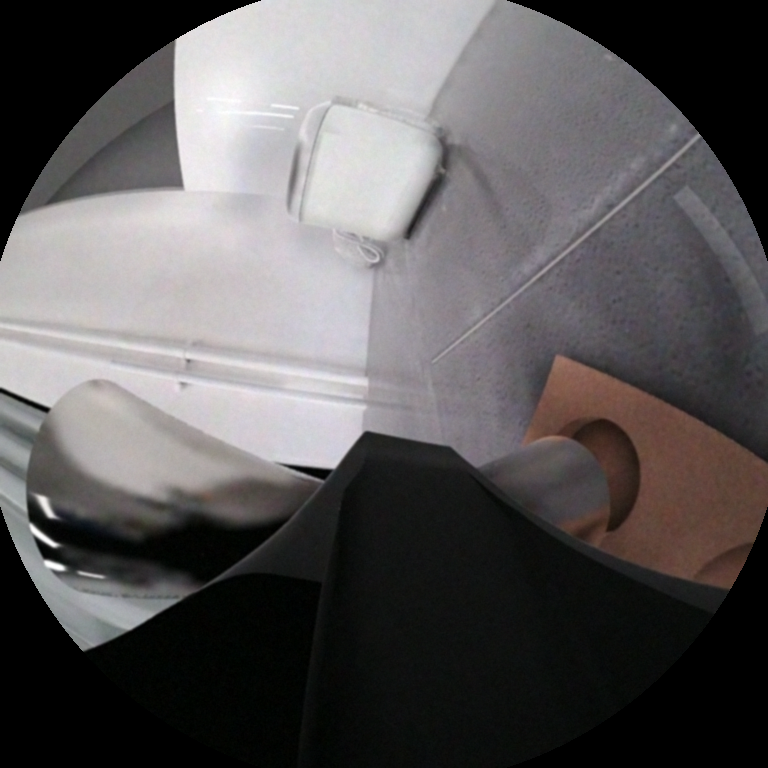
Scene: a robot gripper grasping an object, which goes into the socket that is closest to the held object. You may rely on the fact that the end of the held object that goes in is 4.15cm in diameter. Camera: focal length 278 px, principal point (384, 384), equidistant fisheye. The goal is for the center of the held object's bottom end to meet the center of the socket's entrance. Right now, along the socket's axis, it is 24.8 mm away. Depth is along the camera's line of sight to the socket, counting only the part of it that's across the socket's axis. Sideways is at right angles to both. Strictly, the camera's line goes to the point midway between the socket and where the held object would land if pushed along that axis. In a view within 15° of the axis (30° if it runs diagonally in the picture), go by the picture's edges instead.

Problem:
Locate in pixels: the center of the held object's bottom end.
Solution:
(550, 505)
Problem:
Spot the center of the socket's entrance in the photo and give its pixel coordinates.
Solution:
(585, 479)
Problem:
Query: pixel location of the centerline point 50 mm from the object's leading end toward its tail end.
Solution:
(388, 529)
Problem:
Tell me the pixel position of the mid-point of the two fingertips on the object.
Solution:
(392, 487)
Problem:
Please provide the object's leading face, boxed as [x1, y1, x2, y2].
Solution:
[505, 436, 610, 572]
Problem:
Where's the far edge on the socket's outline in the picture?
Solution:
(540, 488)
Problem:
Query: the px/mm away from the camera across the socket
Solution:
2.3
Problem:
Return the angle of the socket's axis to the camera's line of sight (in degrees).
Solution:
31°
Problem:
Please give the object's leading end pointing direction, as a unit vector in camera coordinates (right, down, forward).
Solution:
[0.95, 0.12, 0.28]
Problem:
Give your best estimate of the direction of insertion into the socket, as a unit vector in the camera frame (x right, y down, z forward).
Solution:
[0.95, 0.15, 0.29]
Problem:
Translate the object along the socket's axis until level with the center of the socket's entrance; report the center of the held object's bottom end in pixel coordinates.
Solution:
(589, 496)
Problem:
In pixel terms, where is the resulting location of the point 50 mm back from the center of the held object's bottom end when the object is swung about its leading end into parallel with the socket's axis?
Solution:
(390, 523)
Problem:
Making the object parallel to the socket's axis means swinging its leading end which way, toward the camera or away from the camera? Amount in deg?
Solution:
Away, 1°
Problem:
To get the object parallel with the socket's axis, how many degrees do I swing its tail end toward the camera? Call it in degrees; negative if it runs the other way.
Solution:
1
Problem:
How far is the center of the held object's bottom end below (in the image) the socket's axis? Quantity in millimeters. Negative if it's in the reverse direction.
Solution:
7
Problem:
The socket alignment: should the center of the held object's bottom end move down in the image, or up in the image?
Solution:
Up
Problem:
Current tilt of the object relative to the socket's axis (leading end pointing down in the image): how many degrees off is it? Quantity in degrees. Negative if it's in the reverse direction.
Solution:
-1
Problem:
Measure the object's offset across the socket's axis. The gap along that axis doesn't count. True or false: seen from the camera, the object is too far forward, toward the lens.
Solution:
True
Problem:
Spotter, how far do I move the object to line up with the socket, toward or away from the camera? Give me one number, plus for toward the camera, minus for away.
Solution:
-1 mm
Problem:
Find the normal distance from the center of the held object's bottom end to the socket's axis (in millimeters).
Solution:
7 mm
